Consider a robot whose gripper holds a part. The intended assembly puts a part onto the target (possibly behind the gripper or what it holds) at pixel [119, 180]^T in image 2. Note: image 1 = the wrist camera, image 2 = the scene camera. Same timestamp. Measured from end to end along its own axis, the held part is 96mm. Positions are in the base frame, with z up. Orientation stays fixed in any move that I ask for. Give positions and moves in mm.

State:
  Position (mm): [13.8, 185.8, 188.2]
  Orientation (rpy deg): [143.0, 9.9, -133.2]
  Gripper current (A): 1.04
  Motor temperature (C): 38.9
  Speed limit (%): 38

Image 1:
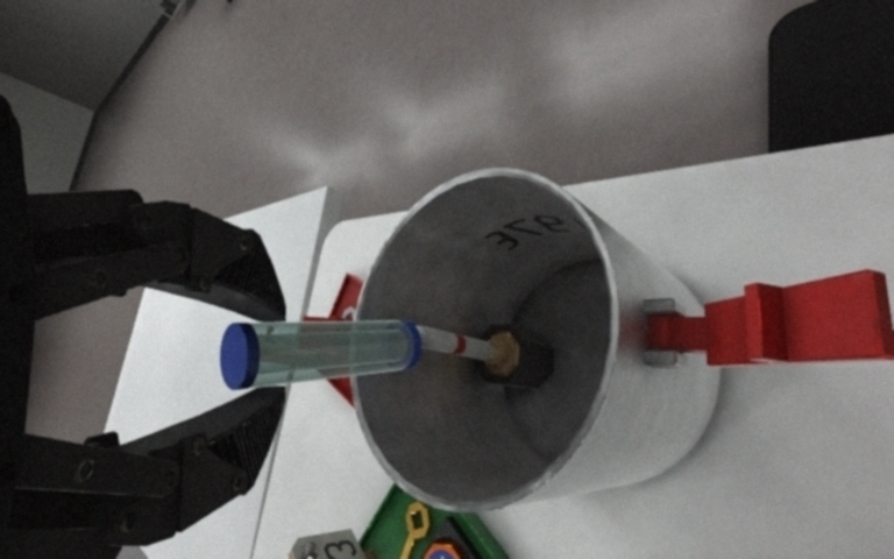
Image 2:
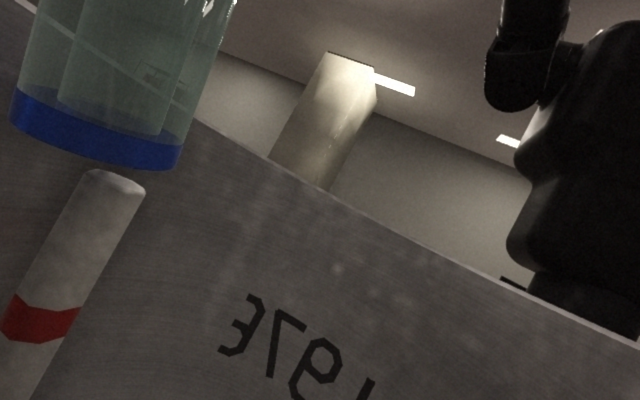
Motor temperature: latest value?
38.9 C
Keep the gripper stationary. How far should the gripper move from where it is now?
[0.0, 0.0, 0.0]
